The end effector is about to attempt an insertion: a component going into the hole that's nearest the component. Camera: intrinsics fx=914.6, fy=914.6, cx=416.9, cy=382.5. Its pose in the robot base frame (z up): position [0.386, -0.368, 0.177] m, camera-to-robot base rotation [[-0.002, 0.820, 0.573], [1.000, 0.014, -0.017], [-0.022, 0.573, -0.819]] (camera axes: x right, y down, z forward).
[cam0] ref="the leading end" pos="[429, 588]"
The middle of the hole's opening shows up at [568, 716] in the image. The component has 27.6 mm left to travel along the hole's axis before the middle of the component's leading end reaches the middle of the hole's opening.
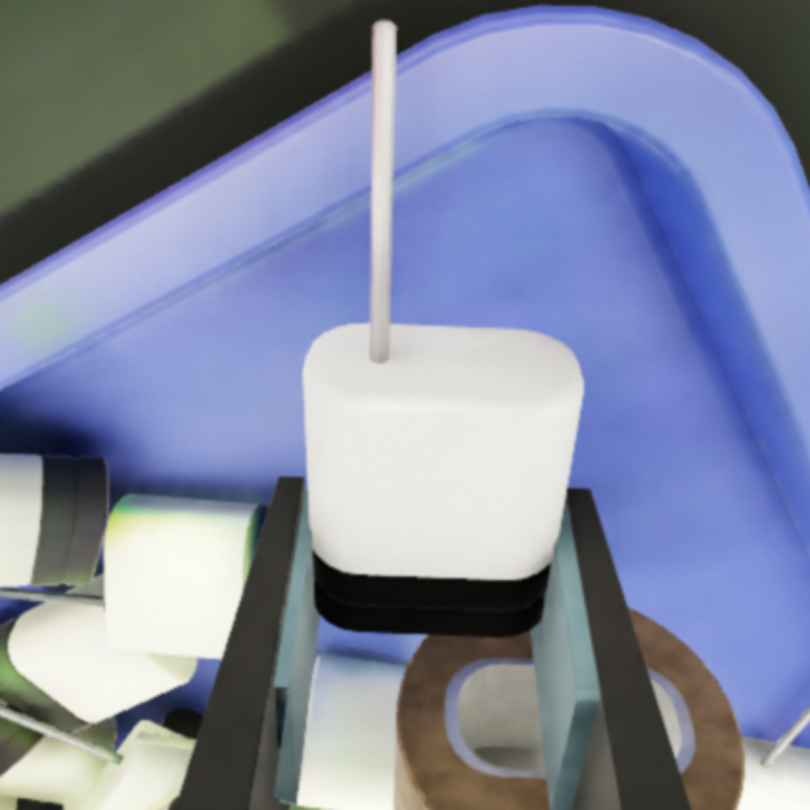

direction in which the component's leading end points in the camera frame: [-0.04, 0.82, 0.57]
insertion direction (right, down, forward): [-0.04, 0.82, 0.57]
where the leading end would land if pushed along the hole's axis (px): [423, 690]
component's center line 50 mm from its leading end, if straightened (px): [445, 340]
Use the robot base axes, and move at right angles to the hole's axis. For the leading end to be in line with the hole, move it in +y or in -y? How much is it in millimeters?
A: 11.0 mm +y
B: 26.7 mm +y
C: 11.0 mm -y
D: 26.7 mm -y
B
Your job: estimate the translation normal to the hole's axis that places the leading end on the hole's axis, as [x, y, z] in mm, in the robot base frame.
[0.9, 26.7, 4.4]
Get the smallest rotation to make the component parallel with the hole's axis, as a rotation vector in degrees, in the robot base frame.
[0, 0, 0]
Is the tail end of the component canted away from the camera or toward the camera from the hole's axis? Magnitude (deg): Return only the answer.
away, 0.1 degrees
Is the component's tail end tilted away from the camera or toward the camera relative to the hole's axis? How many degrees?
away, 0.1 degrees
